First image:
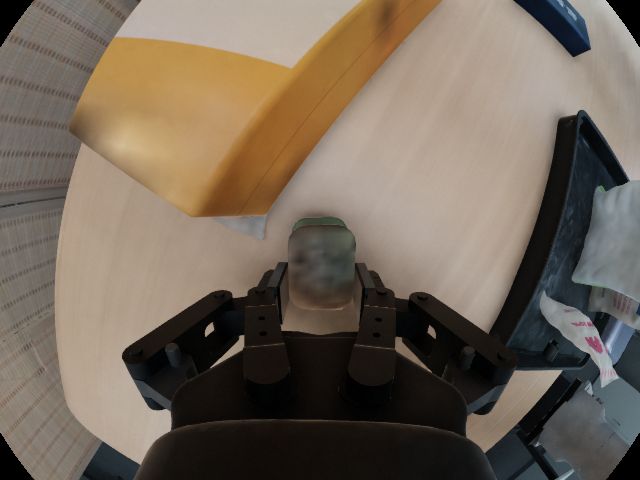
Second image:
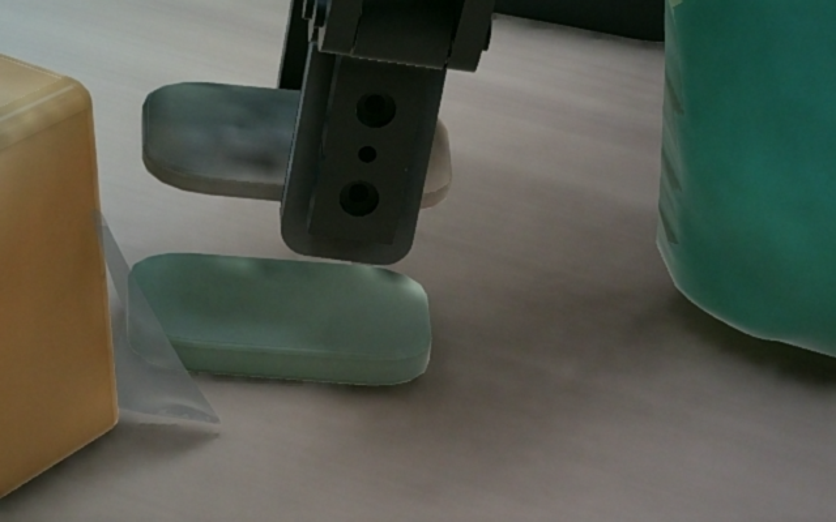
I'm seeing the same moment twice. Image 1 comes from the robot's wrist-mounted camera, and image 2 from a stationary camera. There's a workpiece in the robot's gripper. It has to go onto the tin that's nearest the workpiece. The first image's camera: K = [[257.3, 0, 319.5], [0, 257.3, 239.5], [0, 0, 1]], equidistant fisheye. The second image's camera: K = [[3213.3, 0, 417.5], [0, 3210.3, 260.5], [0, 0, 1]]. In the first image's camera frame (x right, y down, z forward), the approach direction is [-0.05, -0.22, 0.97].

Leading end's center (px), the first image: (321,268)
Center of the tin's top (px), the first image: (319,255)
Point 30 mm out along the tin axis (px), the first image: (321,269)
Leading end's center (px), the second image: (295,155)
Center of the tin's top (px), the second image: (280,301)
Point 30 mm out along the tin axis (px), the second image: (296,142)
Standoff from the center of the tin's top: 28 mm
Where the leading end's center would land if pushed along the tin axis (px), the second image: (280,302)
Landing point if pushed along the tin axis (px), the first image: (319,255)

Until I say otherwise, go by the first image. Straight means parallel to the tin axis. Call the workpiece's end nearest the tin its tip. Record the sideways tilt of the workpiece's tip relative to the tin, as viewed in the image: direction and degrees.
Right, 4°

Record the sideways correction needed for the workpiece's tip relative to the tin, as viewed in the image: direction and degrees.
Left, 4°

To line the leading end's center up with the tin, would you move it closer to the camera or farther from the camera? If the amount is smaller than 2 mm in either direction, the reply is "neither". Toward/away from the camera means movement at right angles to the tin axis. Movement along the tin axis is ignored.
neither

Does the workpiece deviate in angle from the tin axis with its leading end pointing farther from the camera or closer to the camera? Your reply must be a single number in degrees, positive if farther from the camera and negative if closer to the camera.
0

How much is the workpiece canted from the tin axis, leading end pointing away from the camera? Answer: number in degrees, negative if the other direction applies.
0
